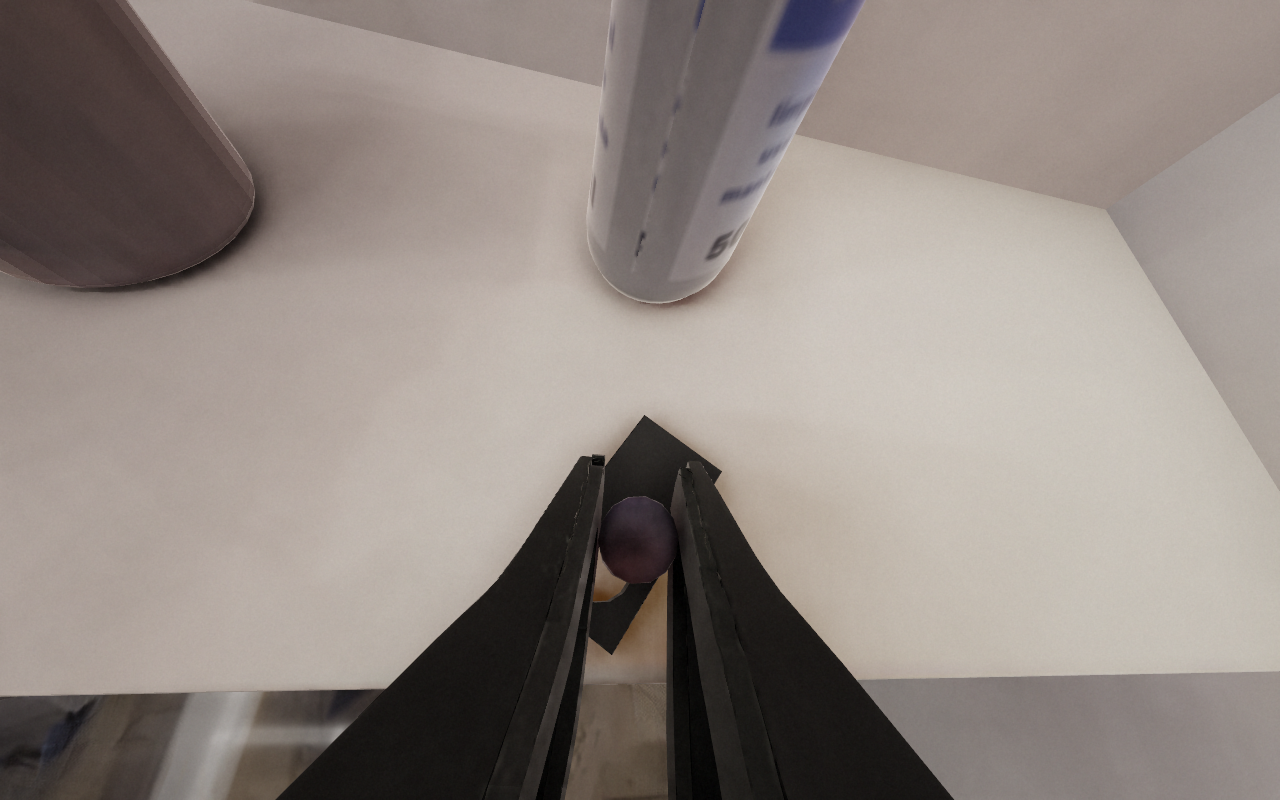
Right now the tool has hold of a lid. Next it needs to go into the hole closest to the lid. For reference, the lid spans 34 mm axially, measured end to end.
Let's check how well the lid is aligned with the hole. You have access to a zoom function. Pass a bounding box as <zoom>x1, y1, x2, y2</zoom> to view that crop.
<zoom>520, 440, 720, 640</zoom>
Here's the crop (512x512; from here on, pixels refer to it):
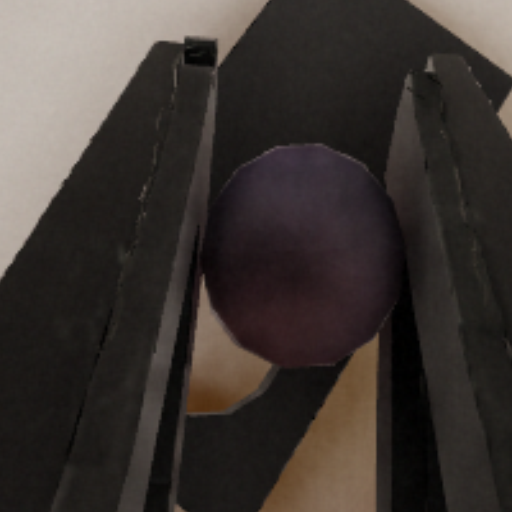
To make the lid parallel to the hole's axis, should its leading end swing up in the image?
no
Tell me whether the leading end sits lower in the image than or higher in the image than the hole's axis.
higher
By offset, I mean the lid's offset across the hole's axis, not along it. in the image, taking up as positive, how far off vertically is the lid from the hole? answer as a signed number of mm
+4.0 mm
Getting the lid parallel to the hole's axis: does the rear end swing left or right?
right
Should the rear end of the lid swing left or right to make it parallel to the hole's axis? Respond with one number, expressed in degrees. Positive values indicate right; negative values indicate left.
8
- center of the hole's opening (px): [209, 316]
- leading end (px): [285, 270]
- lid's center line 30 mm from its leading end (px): [302, 253]
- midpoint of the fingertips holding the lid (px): [305, 101]
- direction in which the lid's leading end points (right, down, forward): [-0.06, 0.37, 0.93]
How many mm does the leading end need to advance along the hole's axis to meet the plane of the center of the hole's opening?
Unclear from nearly end-on: probably 0 to 12 mm. A look from the side would settle it.
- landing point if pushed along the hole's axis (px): [272, 275]
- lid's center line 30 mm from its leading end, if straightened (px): [359, 236]
